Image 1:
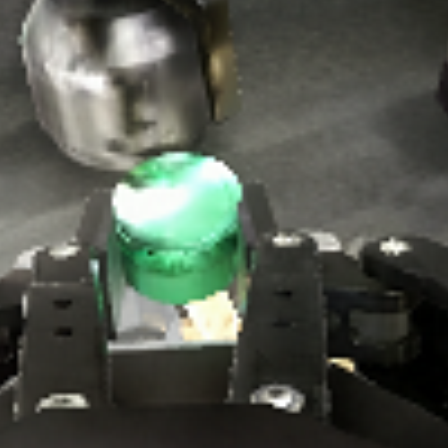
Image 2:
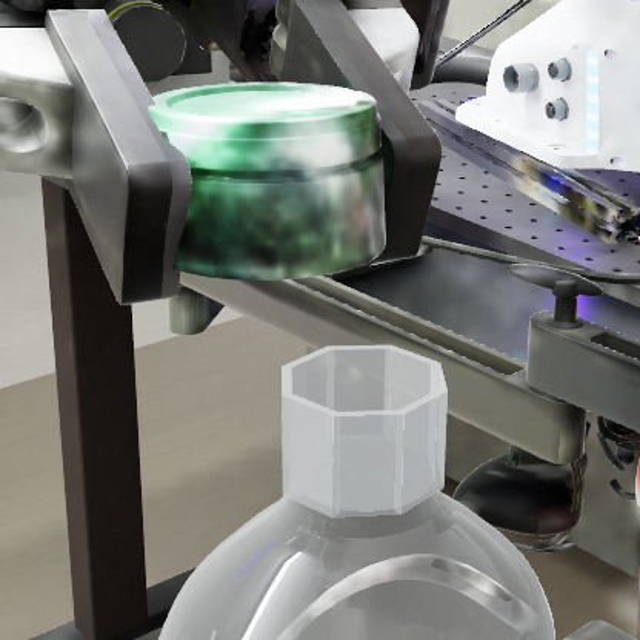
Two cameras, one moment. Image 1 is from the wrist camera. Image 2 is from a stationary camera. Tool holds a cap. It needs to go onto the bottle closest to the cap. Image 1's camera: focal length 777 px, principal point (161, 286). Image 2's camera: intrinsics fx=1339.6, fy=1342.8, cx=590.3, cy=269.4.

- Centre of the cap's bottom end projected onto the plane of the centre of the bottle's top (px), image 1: (186, 315)
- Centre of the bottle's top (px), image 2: (363, 378)
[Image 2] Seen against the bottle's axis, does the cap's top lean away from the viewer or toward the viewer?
Away
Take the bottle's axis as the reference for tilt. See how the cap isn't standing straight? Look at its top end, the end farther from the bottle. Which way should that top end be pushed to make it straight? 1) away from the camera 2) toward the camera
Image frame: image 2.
2
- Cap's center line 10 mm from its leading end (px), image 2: (268, 174)
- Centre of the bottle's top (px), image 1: (133, 320)
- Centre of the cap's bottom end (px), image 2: (271, 247)
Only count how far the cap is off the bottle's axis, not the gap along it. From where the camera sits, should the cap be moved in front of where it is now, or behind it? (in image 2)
behind
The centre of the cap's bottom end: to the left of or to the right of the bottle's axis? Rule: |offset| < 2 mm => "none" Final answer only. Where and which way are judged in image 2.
Left
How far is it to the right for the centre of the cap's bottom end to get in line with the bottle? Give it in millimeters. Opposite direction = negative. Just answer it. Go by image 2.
13
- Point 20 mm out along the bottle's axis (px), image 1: (124, 268)
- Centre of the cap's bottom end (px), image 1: (180, 255)
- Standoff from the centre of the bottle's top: 23 mm
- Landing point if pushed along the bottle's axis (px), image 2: (273, 398)
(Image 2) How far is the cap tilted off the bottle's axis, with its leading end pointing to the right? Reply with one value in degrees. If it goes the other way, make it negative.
2
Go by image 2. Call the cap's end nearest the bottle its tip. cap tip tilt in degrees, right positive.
2
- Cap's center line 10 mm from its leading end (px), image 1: (178, 227)
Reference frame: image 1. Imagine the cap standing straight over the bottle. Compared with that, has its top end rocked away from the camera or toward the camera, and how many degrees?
Toward the camera, 4 degrees.
